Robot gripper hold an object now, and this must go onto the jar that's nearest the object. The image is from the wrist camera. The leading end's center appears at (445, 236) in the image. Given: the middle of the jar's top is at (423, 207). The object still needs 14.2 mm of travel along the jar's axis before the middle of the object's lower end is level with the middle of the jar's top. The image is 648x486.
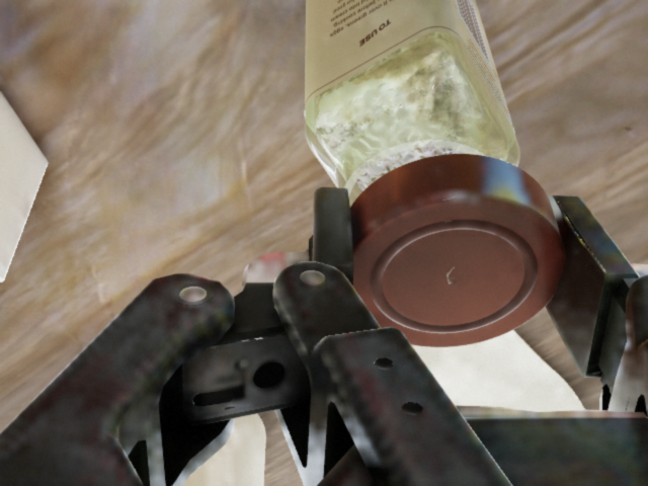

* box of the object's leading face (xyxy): [340, 153, 552, 305]
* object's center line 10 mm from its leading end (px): (451, 271)
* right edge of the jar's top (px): (508, 193)
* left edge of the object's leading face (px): (340, 252)
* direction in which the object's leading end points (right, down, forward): [-0.01, -0.71, 0.70]
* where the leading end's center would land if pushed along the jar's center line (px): (437, 192)

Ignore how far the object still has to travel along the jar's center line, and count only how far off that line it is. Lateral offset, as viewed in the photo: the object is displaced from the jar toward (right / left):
Right

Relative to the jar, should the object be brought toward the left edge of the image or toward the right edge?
It should be brought toward the left edge.

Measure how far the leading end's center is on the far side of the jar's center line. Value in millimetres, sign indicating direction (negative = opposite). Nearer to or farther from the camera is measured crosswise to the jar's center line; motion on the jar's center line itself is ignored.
-3.7

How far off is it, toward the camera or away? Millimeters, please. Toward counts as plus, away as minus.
+3.7 mm

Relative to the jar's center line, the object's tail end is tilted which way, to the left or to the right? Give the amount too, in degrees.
0 deg
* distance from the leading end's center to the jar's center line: 5.3 mm
